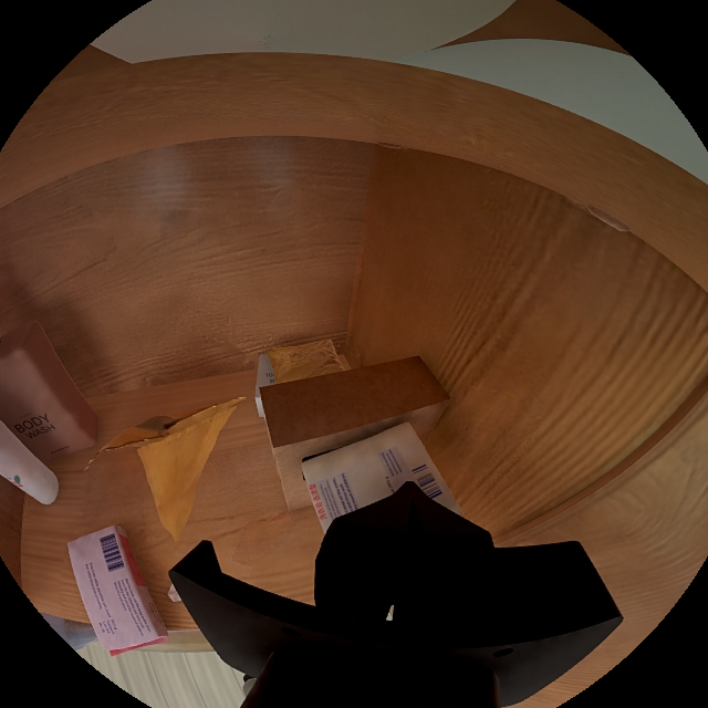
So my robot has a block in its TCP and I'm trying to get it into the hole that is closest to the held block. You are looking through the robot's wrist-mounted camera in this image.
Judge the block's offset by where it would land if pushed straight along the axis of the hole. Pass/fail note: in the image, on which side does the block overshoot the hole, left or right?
Right
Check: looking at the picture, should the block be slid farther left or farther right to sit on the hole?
Farther left
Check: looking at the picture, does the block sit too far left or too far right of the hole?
Too far right
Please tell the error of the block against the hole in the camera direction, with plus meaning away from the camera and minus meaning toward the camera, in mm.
-10.2 mm
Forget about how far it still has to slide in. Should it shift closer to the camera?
No
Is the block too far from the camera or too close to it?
Too close to the camera, by 10.2 mm.
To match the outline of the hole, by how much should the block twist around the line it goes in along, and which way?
Clockwise, 13°.
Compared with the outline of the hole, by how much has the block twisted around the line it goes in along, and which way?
Anticlockwise, 13°.
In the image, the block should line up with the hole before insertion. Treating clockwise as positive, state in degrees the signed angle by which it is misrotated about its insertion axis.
-13°
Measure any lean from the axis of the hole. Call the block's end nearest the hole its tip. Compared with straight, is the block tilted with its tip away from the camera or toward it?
It's tilted with its tip away from the camera.
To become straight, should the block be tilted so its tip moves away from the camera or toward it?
It should be tilted so its tip moves toward the camera.
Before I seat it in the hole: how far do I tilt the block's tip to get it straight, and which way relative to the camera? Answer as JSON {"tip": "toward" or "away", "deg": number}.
{"tip": "toward", "deg": 2}
